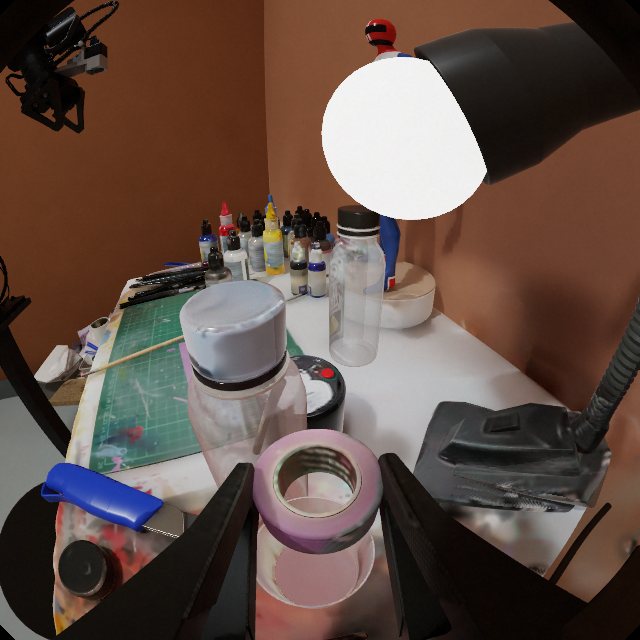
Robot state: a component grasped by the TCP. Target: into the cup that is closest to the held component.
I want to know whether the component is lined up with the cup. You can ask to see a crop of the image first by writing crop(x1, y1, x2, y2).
crop(200, 380, 460, 640)
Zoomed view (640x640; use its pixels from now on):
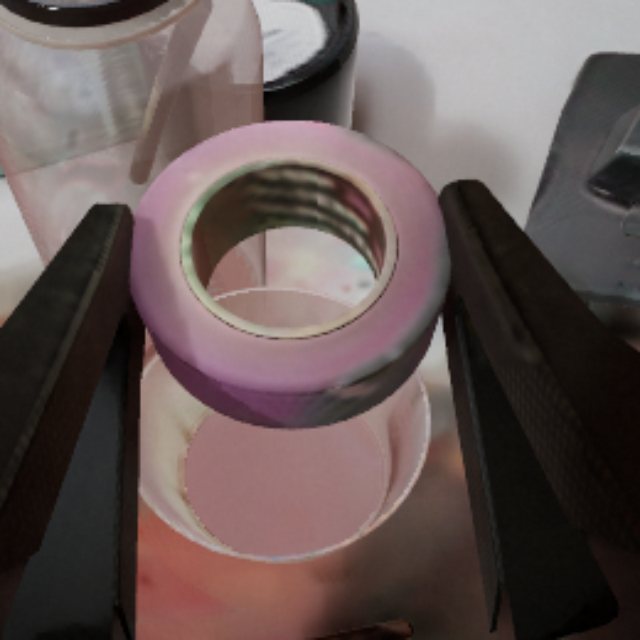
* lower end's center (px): [292, 297]
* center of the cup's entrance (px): [273, 416]
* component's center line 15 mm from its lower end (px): [289, 249]
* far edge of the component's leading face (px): [280, 183]
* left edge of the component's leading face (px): [147, 304]
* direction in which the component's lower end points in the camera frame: [0.02, 0.86, 0.50]
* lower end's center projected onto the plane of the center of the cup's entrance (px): [295, 366]
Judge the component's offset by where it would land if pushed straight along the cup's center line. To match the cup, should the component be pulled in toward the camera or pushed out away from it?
Pulled in
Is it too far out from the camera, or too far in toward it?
Too far out from the camera, 9.7 mm.
